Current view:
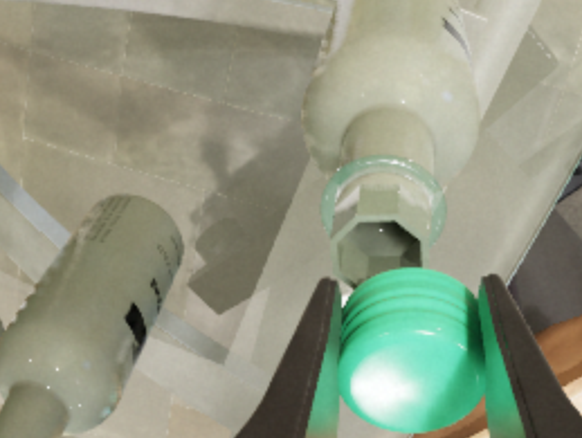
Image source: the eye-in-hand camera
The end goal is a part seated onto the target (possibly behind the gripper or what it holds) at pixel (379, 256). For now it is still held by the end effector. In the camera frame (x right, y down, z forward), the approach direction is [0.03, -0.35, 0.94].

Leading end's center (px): x=411, y=324
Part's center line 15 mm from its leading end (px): x=412, y=381
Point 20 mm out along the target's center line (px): x=374, y=319
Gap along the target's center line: 15 mm
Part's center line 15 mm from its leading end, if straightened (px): x=410, y=379
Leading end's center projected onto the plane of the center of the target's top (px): x=412, y=276

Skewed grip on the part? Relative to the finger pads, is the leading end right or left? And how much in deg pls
Right, 1°

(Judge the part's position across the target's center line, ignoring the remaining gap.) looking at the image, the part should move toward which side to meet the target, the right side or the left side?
the left side

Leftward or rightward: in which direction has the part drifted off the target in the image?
Rightward

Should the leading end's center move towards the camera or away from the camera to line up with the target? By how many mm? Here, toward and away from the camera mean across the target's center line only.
Towards, 4 mm

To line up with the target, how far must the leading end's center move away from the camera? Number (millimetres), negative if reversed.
-4
